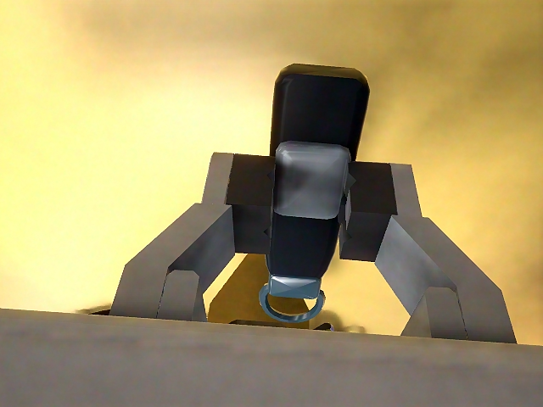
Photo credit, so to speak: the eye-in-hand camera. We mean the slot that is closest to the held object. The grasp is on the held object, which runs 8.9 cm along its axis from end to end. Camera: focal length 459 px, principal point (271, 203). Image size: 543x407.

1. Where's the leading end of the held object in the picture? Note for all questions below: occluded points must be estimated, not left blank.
(288, 320)
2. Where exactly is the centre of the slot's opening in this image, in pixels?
(257, 331)
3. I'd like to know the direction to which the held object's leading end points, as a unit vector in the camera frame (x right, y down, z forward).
[-0.05, 0.74, 0.67]
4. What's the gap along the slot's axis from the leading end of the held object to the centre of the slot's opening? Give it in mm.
6 mm
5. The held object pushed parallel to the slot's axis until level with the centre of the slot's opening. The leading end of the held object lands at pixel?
(287, 330)
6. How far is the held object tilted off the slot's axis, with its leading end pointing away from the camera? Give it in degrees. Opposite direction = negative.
-1
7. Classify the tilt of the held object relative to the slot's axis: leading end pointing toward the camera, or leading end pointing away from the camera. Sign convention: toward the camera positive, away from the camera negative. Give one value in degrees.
1
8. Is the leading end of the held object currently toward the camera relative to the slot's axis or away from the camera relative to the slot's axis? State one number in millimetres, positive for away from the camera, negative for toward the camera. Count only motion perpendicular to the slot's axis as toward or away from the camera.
1
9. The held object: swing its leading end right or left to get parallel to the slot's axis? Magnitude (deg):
0°
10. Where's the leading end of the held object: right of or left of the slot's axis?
right
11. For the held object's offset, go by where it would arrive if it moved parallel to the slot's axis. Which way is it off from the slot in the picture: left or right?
Right
